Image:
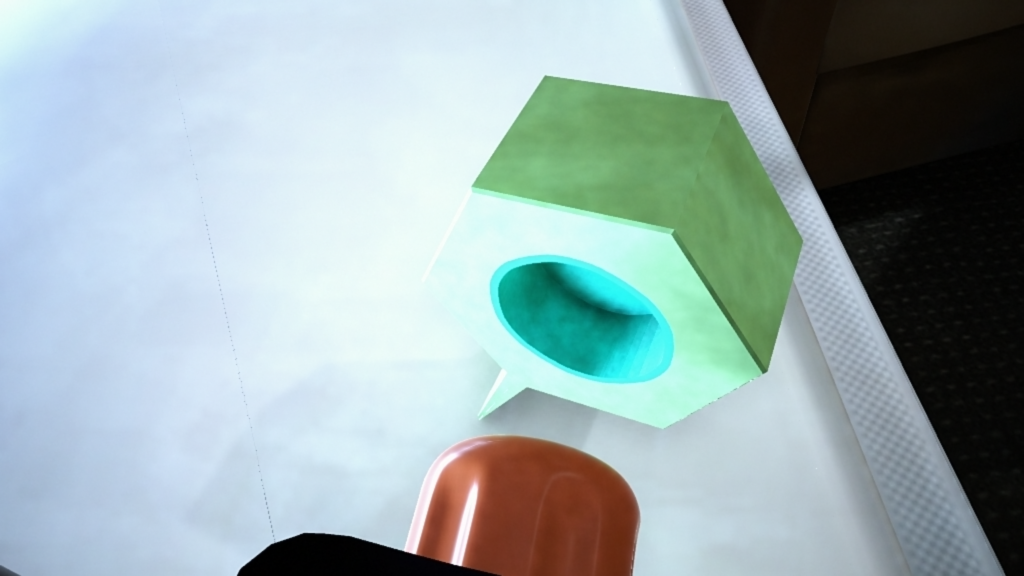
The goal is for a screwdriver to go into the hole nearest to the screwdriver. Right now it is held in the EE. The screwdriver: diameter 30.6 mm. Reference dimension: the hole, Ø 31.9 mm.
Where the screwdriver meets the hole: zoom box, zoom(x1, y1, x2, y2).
zoom(340, 46, 870, 576)
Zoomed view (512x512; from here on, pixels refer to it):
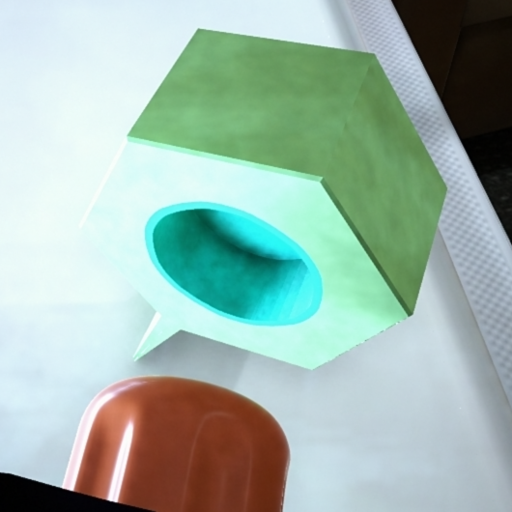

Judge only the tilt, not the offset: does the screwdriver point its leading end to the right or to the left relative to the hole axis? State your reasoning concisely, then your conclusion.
Leading end at x=191, y=409
10 mm back along its center line: x=178, y=477
If it were straight, that would be at x=163, y=471
The difference has a component of 15.8 px to the right
At about 7.22 px/mm, that's 15.8 / 7.22 = 2.2 mm
Its rear end leans asin(2.2 / 10) = 13° that way, so its leading end points to the left
Final answer: left

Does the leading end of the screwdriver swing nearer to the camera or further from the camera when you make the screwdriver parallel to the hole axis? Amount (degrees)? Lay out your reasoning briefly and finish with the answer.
Leading end at x=191, y=409
10 mm back along its center line: x=178, y=477
If it were straight, that would be at x=163, y=471
The difference has a component of 0.0 px further from the camera
At about 2.17 px/mm, that's 0.0 / 2.17 = 0.0 mm
Its rear end leans asin(0.0 / 10) = 0° that way
Final answer: 0°

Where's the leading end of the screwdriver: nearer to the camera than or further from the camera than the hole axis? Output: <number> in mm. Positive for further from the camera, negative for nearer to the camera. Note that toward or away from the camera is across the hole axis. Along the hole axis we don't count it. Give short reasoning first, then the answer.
Leading end at x=191, y=409, hole at x=230, y=268
Gap along the axis ≈ 32.2 mm
Pushed straight in, it lands at x=263, y=248
Its miss has a component of 32.5 px nearer to the camera
Scale that way ≈ 3.16 px/mm
Offset = 32.5 / 3.16 = 10.3 mm
Final answer: -10.3
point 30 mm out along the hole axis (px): x=164, y=409
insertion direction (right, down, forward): [0.41, -0.73, 0.55]
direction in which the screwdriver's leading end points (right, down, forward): [0.20, -0.80, 0.56]
